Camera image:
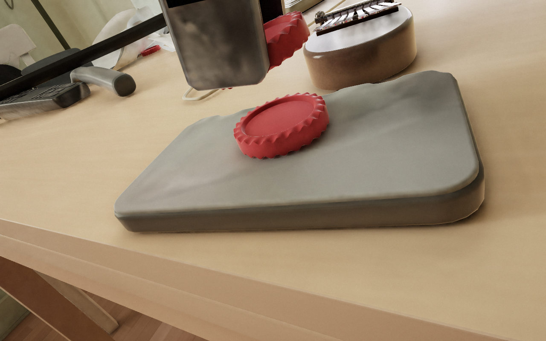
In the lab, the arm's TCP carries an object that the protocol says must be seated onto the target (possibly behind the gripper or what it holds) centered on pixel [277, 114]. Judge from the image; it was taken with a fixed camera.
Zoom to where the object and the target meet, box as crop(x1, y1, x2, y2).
crop(200, 0, 410, 210)
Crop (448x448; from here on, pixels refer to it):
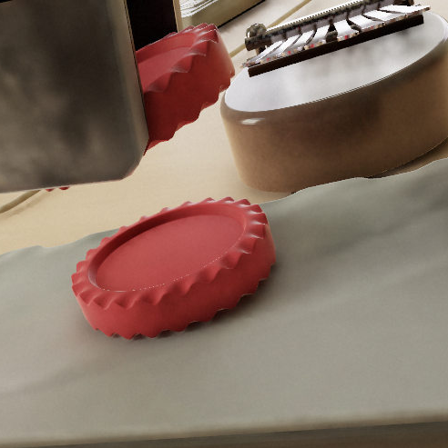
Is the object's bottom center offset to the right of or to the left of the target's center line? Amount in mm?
right, 1.6 mm
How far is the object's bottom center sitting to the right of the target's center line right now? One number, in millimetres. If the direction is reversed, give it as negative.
1.6
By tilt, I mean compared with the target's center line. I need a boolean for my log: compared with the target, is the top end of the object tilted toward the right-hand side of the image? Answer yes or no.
no
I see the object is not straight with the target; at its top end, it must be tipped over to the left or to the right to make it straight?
It must be tipped to the right.
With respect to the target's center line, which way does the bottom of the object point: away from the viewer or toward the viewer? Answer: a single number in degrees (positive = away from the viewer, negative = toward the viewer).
0
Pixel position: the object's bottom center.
(133, 126)
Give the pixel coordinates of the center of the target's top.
(165, 244)
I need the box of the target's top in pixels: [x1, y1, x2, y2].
[70, 195, 266, 303]
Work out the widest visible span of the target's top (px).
206 px
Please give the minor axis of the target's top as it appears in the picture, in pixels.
82 px
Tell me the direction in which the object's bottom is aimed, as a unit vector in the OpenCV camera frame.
[0.47, 0.72, 0.51]
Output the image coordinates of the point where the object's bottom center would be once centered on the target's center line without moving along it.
(122, 132)
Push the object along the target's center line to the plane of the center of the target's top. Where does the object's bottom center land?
(174, 239)
